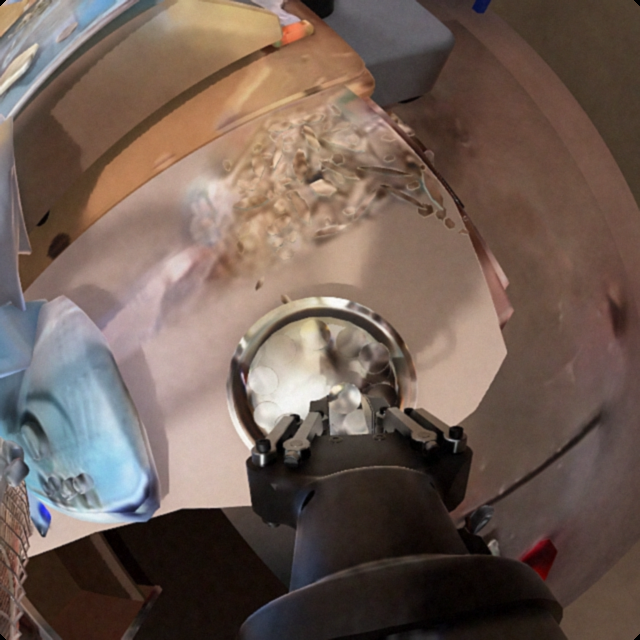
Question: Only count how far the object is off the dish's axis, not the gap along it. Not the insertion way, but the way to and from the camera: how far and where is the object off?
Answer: 4 mm too far from the camera

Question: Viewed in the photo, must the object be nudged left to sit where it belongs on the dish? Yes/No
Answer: Yes

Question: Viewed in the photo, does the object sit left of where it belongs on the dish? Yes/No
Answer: No

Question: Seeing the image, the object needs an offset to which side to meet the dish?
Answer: The left
